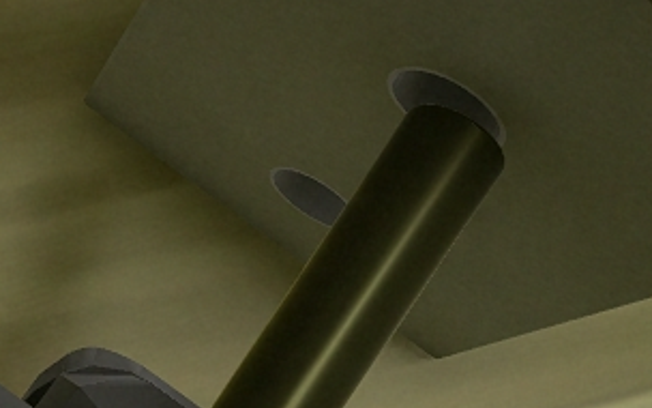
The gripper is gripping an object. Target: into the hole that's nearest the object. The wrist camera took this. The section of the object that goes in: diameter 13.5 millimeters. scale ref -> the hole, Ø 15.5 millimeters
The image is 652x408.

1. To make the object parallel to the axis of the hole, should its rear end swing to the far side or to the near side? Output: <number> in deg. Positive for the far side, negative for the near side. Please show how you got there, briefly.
If it were straight, the object would be seen about 65° from end-on
It's seen about 63° from end-on
Its rear end leans 65 - 63 = 2° to the near side, so its leading end points to the far side
Answer: 2

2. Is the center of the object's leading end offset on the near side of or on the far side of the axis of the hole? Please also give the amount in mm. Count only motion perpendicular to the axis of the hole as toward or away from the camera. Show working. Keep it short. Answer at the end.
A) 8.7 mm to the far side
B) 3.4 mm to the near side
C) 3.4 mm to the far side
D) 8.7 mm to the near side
Leading end at (457, 136), hole at (445, 110)
Gap along the axis ≈ 6.3 mm
Pushed straight in, it lands at (484, 96)
Its miss has a component of 31.5 px to the near side
Scale that way ≈ 3.63 px/mm
Offset = 31.5 / 3.63 = 8.7 mm
Answer: D

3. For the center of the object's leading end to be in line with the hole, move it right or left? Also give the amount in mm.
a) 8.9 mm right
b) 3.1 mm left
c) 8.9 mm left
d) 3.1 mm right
b

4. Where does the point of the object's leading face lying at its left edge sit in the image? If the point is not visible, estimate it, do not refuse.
(409, 108)

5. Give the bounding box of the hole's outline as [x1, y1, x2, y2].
[392, 70, 500, 148]

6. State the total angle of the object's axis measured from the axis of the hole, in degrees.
2
